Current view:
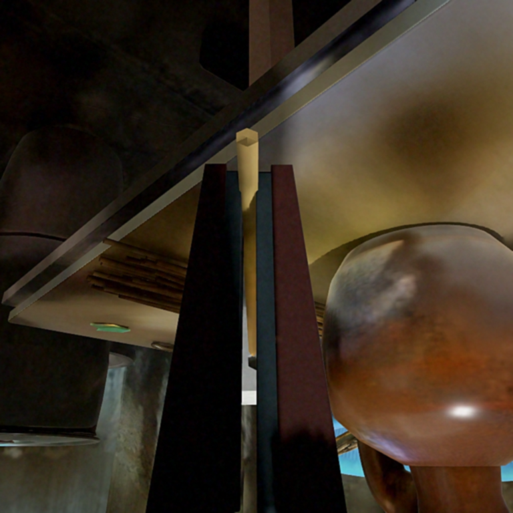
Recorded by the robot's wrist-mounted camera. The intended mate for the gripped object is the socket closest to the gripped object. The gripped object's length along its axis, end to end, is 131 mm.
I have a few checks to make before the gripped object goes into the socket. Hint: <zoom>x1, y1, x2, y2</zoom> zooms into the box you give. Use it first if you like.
<zoom>210, 300, 310, 400</zoom>
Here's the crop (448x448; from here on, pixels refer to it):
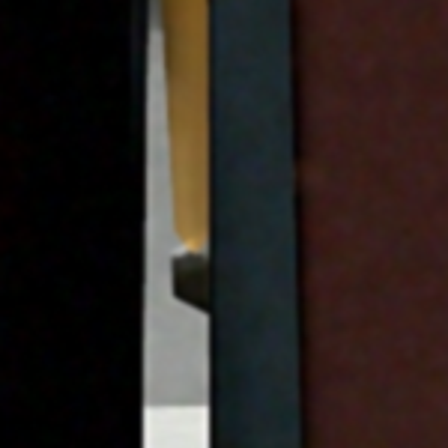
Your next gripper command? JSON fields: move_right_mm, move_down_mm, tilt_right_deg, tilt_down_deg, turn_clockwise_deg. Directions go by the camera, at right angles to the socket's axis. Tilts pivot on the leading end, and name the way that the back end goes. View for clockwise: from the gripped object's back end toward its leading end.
{"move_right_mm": 2.2, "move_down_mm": -0.3, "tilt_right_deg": 1, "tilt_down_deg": 4, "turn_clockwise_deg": 0}
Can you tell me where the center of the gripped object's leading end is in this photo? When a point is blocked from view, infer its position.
(194, 245)
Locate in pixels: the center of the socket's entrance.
(213, 273)
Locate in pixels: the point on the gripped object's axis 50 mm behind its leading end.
(190, 59)
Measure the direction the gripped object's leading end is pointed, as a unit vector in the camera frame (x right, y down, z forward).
[0.00, 0.48, 0.88]
